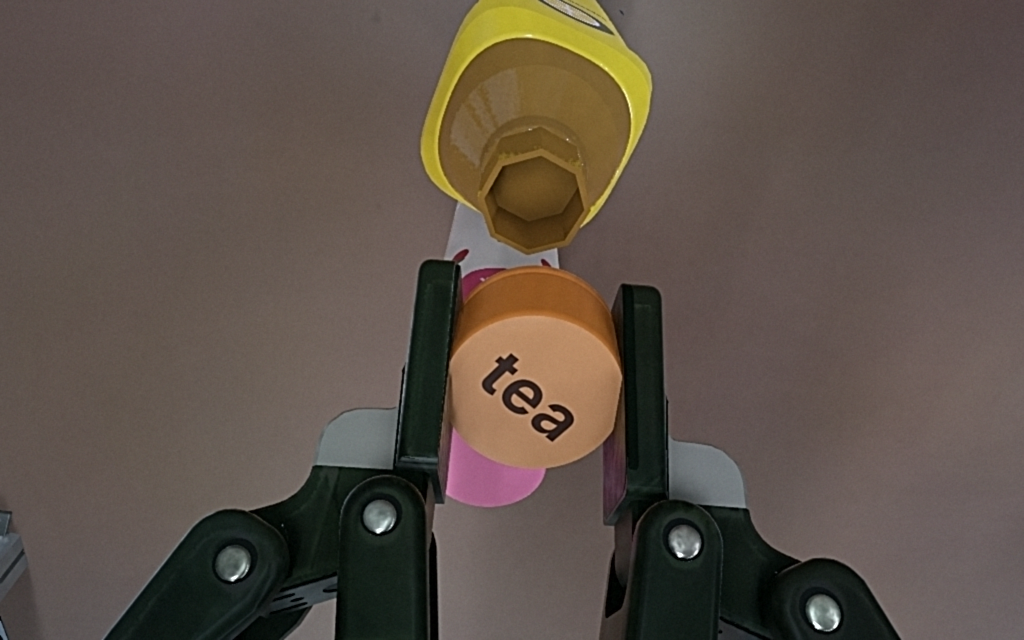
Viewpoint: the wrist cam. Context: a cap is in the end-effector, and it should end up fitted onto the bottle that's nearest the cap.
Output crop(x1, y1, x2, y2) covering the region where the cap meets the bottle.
crop(350, 160, 730, 540)
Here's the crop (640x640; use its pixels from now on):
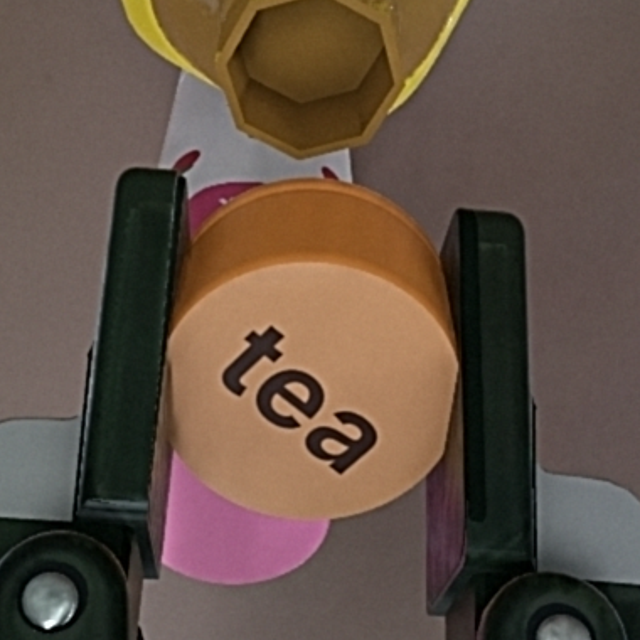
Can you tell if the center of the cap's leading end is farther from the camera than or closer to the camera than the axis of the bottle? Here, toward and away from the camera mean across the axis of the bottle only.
farther
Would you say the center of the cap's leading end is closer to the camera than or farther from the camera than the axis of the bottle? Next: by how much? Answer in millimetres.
farther, 13.0 mm
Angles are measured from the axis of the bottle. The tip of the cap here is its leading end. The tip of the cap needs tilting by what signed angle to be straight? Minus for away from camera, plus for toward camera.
+5°
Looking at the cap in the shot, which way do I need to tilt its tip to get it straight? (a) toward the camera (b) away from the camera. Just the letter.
a
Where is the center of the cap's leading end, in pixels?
(309, 299)
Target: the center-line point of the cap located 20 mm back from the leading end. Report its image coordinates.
(308, 394)
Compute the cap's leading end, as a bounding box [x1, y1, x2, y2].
[174, 173, 446, 413]
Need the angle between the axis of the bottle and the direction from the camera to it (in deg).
22°
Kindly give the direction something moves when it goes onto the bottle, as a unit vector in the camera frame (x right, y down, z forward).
[0.02, -0.53, 0.85]
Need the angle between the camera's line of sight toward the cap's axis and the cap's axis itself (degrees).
28°
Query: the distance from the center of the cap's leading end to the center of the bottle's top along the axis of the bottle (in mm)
35.2 mm
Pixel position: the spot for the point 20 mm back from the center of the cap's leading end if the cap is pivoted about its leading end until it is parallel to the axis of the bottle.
(310, 410)
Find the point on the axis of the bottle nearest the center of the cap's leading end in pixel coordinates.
(312, 200)
